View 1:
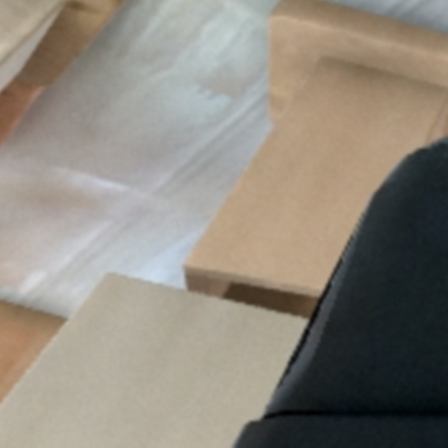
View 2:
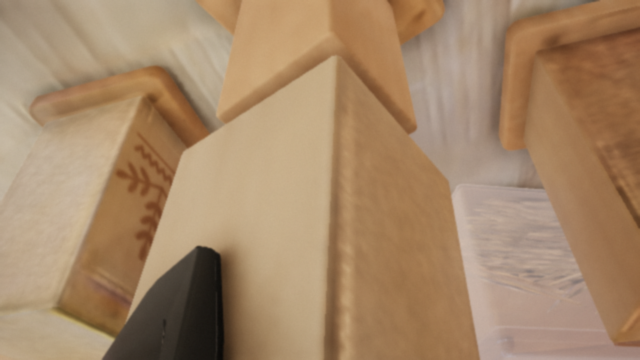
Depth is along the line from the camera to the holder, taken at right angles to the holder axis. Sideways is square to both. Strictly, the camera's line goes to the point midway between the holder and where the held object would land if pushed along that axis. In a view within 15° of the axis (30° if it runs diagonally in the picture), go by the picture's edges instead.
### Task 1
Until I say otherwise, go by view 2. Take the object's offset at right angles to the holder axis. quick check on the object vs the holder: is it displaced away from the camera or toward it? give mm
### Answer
away from the camera, 8.7 mm
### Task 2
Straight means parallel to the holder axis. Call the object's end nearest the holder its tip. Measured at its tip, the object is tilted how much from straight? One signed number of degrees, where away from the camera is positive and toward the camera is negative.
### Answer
-2°
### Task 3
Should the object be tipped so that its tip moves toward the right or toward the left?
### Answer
Its tip should move toward the left.
